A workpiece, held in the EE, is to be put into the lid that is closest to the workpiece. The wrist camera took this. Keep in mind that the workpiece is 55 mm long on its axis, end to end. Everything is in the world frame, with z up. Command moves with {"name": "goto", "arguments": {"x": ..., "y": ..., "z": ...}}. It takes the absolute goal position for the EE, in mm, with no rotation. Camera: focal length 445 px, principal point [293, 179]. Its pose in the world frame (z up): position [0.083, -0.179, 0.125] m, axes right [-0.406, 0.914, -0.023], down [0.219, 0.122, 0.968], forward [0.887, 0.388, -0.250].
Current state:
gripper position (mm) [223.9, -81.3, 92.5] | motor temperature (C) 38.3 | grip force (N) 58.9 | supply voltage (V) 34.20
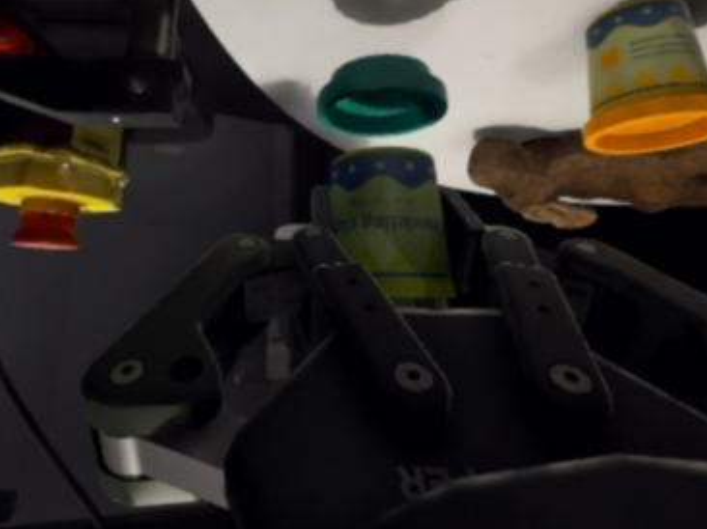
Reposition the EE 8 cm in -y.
{"name": "goto", "arguments": {"x": 223.9, "y": -161.3, "z": 92.5}}
